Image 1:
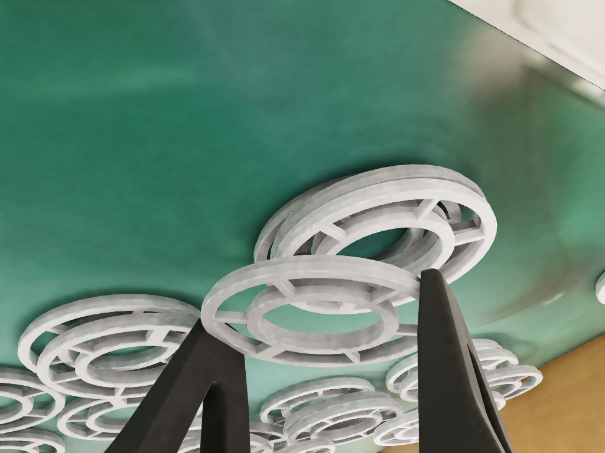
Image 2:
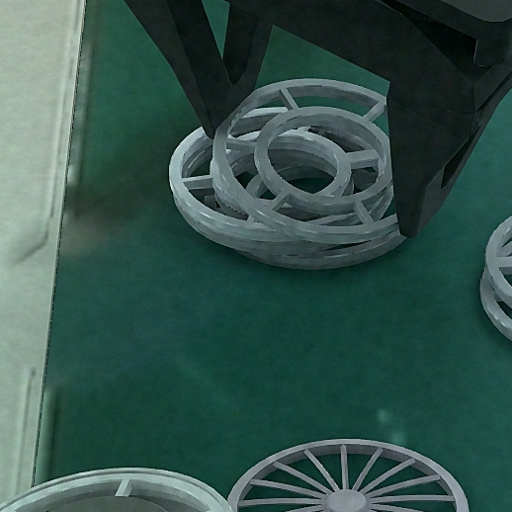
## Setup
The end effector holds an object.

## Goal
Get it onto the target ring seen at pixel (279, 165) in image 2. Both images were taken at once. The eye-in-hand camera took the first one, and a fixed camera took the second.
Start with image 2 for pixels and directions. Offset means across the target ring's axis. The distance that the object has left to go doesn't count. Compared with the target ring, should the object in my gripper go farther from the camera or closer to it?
It should go farther from the camera.

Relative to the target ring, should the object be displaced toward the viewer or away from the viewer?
Away from the viewer

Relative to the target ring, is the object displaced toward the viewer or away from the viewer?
Toward the viewer

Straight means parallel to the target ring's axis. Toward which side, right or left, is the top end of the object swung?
right

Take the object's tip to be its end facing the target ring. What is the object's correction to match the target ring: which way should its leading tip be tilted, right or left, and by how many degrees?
Right, 8 degrees

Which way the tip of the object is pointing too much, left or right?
It points too much to the left.

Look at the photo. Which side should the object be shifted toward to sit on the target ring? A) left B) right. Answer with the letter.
A

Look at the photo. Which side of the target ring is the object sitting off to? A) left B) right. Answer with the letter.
B

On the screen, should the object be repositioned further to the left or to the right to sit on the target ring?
It should be repositioned further to the left.

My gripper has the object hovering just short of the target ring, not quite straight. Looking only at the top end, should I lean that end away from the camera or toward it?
Away from the camera.

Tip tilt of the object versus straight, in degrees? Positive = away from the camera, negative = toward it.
+10°
